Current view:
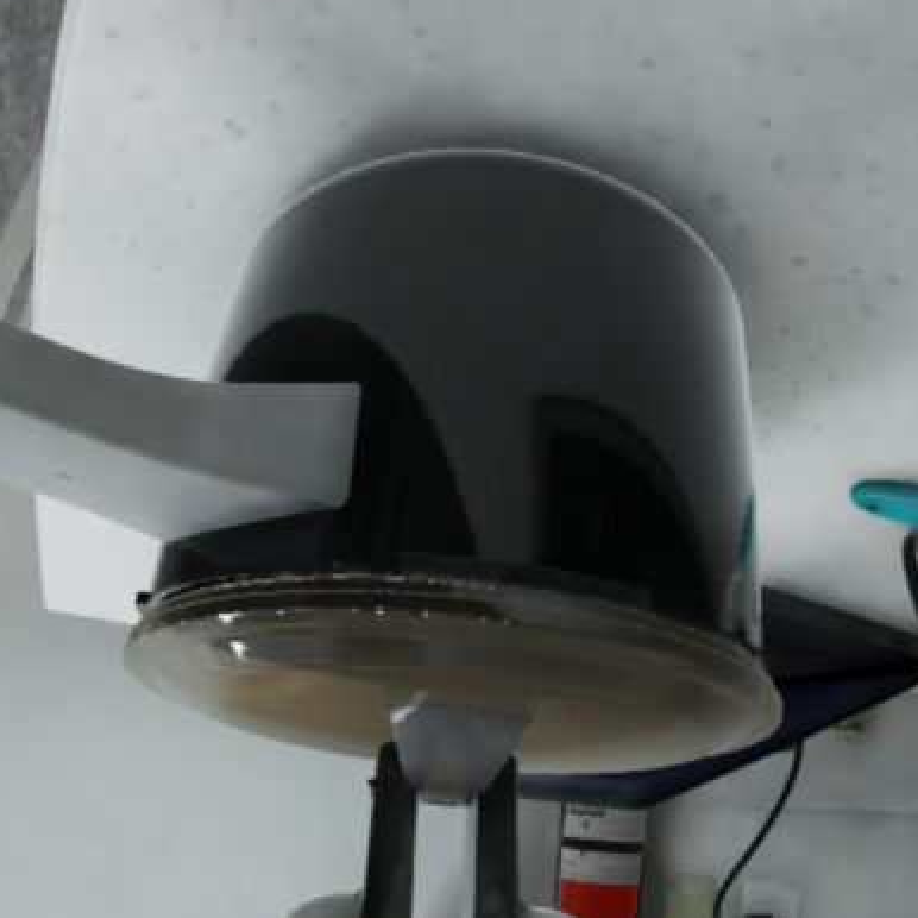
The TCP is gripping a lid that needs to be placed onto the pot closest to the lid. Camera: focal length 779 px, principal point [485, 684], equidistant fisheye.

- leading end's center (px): [451, 689]
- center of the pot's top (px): [452, 657]
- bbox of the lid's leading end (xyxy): [133, 572, 774, 744]
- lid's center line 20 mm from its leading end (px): [441, 802]
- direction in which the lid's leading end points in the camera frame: [0.08, -0.97, 0.23]
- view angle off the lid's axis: 77.3°
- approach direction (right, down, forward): [0.09, -0.99, 0.13]
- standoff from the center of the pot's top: 7 mm
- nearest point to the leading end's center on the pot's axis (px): [448, 695]
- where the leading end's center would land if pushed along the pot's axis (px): [455, 649]
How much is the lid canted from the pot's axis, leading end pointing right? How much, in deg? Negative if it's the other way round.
-0.4
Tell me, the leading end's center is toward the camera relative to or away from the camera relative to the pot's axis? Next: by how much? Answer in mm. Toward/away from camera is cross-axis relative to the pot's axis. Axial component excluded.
Can't tell exactly from this view: probably between 18 mm toward and 6 mm toward. A closer look or another angle would help.
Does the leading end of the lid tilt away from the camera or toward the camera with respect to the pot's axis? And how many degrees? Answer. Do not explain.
away, 5.7°
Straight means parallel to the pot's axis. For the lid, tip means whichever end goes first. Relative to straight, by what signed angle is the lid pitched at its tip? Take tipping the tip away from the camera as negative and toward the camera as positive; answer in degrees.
-5.7°
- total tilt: 5.7°
